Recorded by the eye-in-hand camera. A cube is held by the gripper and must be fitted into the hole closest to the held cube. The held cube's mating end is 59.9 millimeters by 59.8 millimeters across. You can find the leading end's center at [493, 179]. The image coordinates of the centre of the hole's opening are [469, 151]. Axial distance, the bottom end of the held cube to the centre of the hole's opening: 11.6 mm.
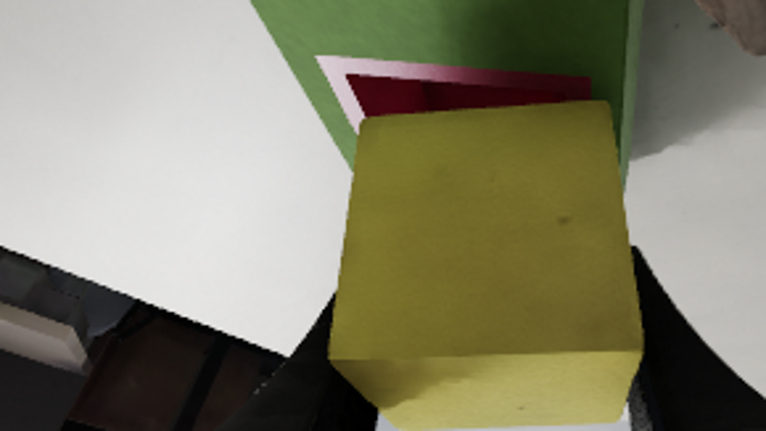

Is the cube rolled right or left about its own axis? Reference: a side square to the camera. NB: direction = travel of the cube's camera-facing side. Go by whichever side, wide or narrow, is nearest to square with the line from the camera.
Left
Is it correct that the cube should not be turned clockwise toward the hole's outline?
Yes
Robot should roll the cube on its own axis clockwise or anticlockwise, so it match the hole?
anticlockwise
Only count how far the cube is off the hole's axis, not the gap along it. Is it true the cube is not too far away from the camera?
Yes
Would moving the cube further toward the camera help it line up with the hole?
No
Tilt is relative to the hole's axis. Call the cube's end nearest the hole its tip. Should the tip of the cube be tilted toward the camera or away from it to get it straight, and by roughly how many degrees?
Toward the camera, 6°
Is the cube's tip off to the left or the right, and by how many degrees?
The left, 13°
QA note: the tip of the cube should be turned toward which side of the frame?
Right
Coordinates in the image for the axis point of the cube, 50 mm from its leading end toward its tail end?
[495, 354]
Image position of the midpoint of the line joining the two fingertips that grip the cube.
[495, 288]
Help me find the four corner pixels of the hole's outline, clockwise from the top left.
[342, 72], [566, 91], [573, 216], [402, 193]
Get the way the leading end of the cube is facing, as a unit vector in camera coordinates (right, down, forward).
[0.00, -0.85, 0.53]
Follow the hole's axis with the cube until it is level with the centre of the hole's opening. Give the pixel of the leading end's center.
[502, 146]
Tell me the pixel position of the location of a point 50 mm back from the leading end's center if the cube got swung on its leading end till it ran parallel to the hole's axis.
[444, 352]
